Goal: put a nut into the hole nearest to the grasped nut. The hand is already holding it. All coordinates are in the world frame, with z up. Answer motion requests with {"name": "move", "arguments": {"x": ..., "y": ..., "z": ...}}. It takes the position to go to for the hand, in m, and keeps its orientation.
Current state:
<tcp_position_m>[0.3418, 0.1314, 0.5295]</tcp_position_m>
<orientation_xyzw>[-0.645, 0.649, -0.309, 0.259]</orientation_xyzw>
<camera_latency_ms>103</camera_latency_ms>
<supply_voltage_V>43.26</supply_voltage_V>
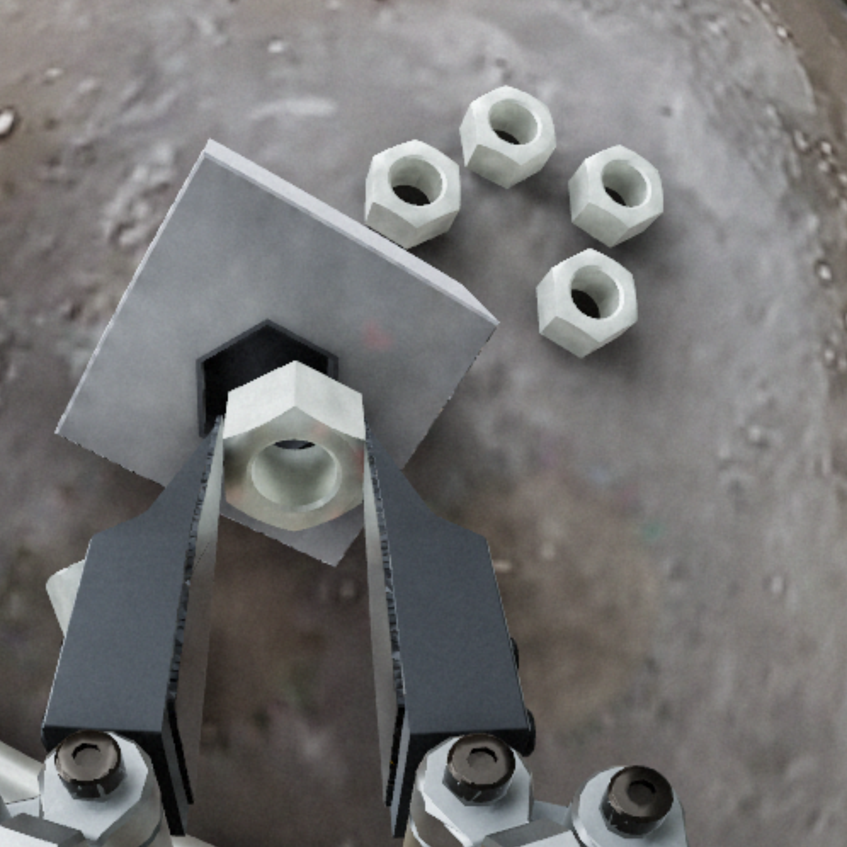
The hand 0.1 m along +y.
{"name": "move", "arguments": {"x": 0.3418, "y": 0.2314, "z": 0.5295}}
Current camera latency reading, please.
103 ms
